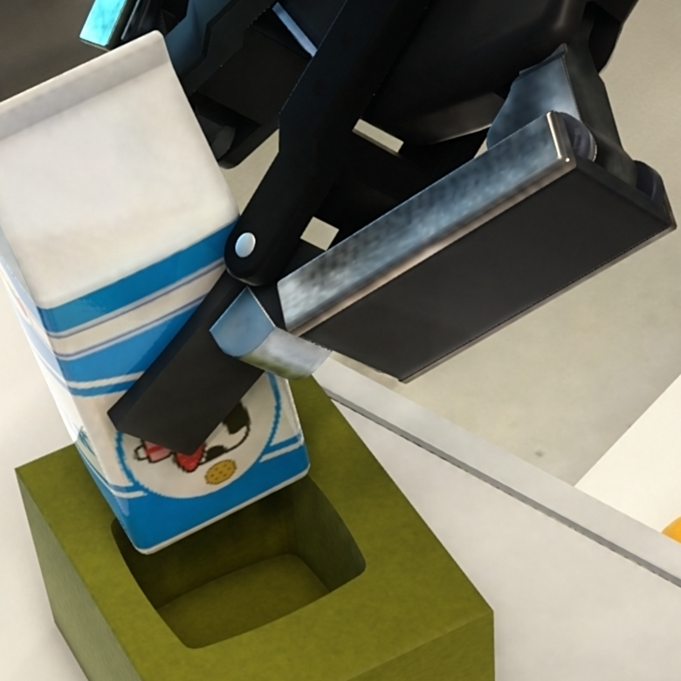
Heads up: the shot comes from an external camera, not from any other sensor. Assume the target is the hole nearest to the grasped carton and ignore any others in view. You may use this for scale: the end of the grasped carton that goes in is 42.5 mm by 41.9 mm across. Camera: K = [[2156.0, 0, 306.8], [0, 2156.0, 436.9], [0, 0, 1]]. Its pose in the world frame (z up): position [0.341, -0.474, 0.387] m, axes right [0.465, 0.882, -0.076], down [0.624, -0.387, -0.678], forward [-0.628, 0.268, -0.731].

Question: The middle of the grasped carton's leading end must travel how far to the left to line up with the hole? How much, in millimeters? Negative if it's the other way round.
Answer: -6.1
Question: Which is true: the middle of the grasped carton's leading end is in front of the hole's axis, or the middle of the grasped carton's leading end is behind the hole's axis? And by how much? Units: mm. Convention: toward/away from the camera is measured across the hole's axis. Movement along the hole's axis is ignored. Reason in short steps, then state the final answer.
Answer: Leading end at (191, 456), hole at (236, 544)
Gap along the axis ≈ 4.6 mm
Pushed straight in, it lands at (194, 470)
Its miss has a component of 79.8 px away from the viewer
Scale that way ≈ 3.63 px/mm
Offset = 79.8 / 3.63 = 22.0 mm
Answer: behind, 22.0 mm
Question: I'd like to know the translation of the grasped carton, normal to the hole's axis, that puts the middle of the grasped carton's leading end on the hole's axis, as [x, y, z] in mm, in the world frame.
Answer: [22.8, -1.4, 0.0]
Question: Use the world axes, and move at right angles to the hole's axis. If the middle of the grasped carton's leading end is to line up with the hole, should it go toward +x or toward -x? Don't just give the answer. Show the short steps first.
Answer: Move to the right ≈ 6.1 mm, along [0.33, 0.94, 0.00]
Move away from the viewer ≈ -22.0 mm, along [-0.94, 0.33, 0.00]
x: 6.1 × 0.33 + -22.0 × -0.94 = 22.7 mm
Answer: +x
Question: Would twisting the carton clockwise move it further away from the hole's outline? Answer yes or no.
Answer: Yes
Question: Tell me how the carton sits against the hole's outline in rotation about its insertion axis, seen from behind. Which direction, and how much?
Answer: Clockwise, 2 degrees
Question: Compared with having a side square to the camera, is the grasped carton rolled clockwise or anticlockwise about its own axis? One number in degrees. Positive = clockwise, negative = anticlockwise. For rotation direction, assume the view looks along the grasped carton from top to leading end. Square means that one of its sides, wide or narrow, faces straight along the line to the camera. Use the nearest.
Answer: -10
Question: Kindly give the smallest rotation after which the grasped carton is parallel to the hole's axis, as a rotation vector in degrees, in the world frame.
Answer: [-7, -1, 0]
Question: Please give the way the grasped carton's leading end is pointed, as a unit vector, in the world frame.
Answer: [-0.02, 0.12, -0.99]
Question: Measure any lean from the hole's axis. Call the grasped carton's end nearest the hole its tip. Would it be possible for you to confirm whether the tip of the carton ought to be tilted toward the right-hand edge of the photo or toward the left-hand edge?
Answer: It ought to be tilted toward the left-hand edge.
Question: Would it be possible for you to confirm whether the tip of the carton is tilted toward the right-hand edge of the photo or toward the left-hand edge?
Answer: It is tilted toward the right-hand edge.
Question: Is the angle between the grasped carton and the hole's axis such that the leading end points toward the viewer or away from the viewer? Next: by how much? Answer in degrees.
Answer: away, 4 degrees
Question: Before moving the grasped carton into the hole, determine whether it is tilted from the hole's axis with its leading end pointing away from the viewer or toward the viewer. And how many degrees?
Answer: away, 4 degrees
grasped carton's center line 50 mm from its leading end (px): (135, 297)
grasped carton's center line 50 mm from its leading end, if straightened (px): (161, 280)
